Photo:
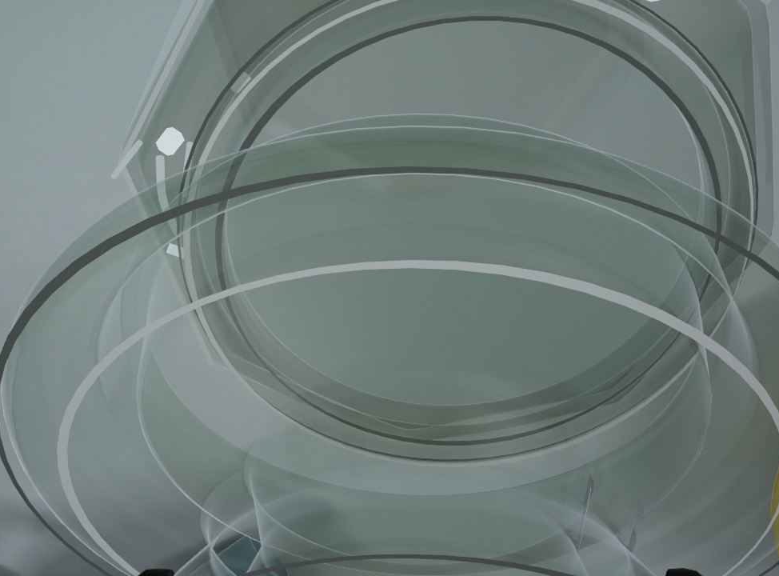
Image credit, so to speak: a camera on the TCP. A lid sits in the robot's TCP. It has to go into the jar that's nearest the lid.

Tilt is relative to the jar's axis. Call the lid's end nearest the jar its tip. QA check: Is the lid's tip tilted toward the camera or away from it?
The tip is tilted 12° toward the camera.

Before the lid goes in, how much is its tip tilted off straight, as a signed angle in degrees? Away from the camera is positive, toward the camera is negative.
-12°

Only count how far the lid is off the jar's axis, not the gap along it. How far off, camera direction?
12.0 mm too close to the camera.
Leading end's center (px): (421, 345)
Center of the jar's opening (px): (471, 261)
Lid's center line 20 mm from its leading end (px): (419, 476)
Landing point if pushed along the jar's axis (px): (408, 207)
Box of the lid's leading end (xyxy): [124, 106, 724, 502]
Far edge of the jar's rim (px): (493, 443)
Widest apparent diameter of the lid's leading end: 600 px
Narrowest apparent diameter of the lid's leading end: 395 px
